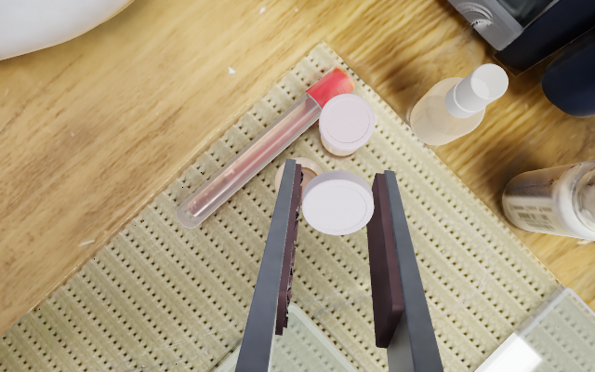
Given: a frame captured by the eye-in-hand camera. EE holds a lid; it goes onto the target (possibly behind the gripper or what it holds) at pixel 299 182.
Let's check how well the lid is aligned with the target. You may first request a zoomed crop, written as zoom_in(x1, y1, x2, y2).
zoom_in(250, 110, 420, 280)
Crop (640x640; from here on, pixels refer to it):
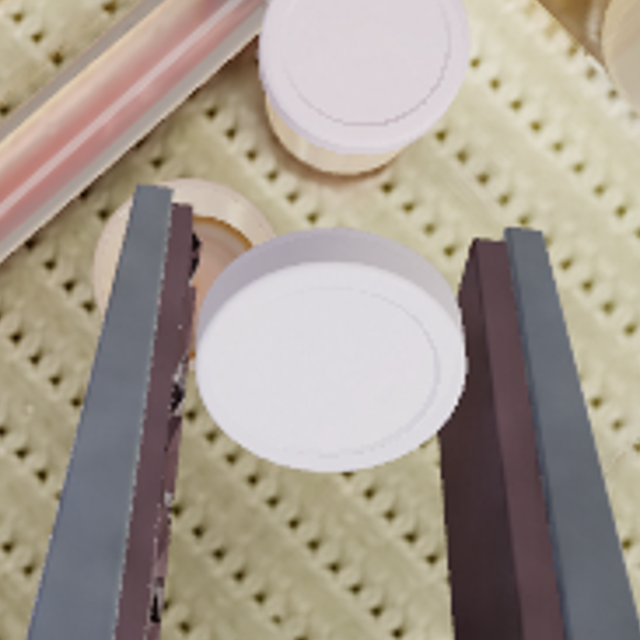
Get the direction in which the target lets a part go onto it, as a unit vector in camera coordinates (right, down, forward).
[0.04, 0.06, 1.00]
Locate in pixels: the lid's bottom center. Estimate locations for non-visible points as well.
(328, 335)
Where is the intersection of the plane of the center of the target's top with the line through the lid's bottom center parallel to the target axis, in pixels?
(310, 343)
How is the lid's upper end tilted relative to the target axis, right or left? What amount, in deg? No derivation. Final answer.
2° left
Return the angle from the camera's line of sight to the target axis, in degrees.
4
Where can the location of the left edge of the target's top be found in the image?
(91, 273)
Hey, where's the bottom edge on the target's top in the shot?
(187, 369)
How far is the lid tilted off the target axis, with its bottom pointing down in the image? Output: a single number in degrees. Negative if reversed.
-39
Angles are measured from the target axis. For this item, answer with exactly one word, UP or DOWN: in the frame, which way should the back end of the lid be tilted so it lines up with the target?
UP
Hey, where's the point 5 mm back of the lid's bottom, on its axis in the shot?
(329, 371)
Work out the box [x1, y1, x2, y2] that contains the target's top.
[92, 178, 283, 368]
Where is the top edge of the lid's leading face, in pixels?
(329, 226)
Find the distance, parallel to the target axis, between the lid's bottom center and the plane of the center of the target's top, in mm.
Hard to tell when looking along the axis: about 29 to 47 mm. A side view would help.
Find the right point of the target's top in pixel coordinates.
(284, 272)
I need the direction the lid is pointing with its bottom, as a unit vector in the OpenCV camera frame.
[0.06, -0.59, 0.81]
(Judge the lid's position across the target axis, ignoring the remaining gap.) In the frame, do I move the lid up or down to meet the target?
up
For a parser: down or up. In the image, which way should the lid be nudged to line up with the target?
up
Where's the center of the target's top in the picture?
(187, 272)
